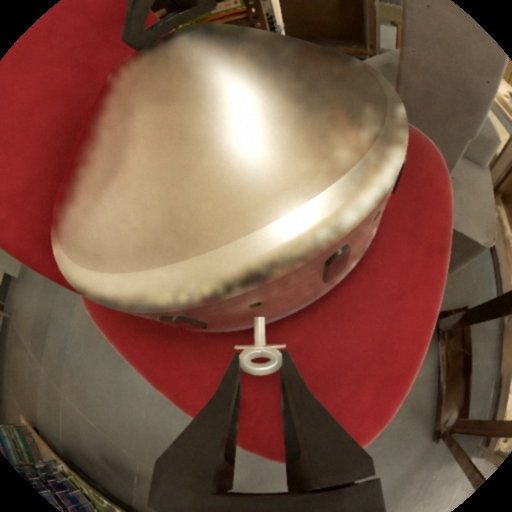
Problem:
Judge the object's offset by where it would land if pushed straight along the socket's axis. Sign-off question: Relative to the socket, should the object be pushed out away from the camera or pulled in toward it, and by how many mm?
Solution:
In toward the camera, 8 mm
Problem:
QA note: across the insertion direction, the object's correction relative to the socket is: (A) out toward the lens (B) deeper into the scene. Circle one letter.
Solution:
A
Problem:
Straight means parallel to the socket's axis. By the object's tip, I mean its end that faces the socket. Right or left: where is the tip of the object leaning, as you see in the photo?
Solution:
right
